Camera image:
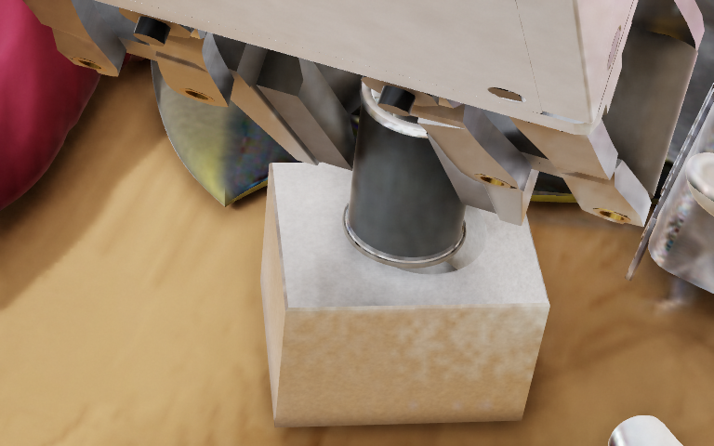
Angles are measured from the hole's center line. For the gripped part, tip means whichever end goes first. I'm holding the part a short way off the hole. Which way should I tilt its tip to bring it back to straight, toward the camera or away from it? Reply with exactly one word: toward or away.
away
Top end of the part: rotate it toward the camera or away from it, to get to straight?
Toward
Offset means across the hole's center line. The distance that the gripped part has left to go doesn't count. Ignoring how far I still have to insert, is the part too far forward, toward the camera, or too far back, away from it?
It's too far forward.
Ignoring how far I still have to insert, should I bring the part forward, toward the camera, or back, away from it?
I should bring it back.
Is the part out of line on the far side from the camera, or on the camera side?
On the camera side, 3 mm.
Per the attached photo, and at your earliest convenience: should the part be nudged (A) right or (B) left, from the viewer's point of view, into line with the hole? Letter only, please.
A
